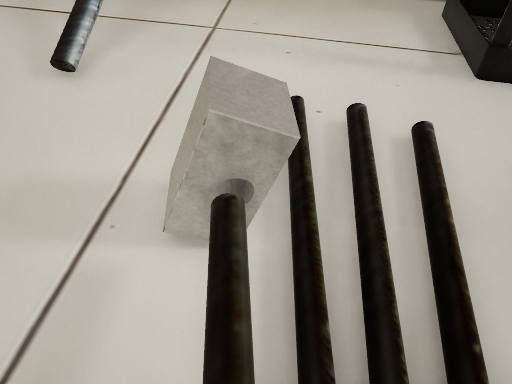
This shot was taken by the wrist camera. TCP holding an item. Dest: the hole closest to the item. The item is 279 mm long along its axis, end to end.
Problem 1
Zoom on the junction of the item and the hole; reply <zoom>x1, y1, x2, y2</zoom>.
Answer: <zoom>130, 90, 340, 300</zoom>
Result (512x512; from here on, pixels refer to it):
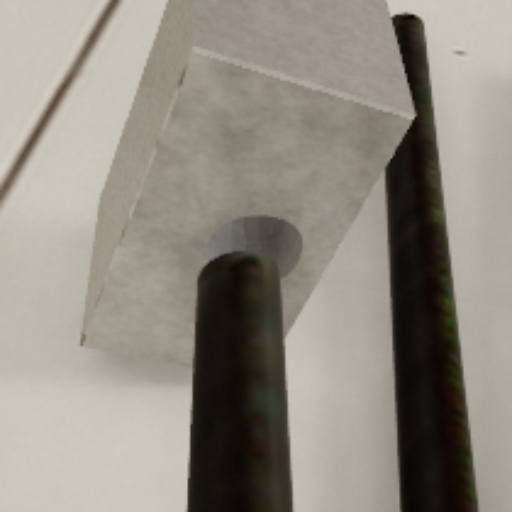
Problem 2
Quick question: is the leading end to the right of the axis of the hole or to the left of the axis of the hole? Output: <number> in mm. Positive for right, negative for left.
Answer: -4
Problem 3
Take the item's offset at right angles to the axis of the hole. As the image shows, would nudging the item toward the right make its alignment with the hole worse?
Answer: No
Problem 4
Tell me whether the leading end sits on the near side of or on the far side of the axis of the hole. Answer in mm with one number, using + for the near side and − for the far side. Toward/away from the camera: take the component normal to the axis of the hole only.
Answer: 6
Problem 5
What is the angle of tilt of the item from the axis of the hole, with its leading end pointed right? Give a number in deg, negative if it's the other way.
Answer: 1
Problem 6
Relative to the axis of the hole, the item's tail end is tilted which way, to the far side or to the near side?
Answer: near side
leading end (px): (240, 283)
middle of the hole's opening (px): (255, 250)
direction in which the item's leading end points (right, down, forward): [-0.06, -0.62, 0.78]
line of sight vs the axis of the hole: 44°
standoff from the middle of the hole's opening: 16 mm
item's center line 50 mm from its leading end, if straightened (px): (245, 488)
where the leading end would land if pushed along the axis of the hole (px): (239, 233)
